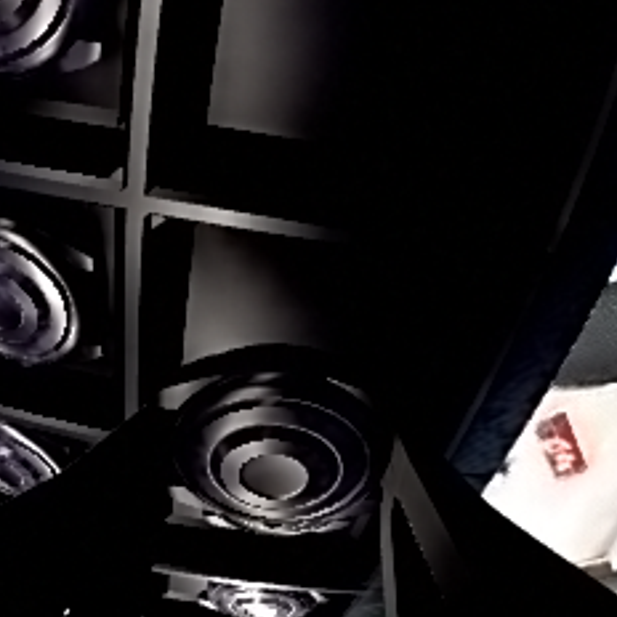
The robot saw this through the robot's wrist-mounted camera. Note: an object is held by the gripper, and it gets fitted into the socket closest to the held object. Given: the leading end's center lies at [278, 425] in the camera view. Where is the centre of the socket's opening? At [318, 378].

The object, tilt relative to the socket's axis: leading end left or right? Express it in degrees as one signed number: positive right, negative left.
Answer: 0

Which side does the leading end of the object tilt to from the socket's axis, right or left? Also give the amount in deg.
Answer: 0°
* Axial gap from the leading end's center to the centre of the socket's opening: 9.4 mm
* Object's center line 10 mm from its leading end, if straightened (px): [275, 469]
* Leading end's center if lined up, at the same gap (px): [318, 415]
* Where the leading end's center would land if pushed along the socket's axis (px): [280, 389]

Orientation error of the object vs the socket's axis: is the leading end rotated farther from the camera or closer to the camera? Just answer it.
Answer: Farther

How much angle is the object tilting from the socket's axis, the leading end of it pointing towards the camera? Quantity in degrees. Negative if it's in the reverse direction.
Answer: -6
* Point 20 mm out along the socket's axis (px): [319, 462]
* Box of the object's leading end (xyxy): [169, 338, 387, 493]
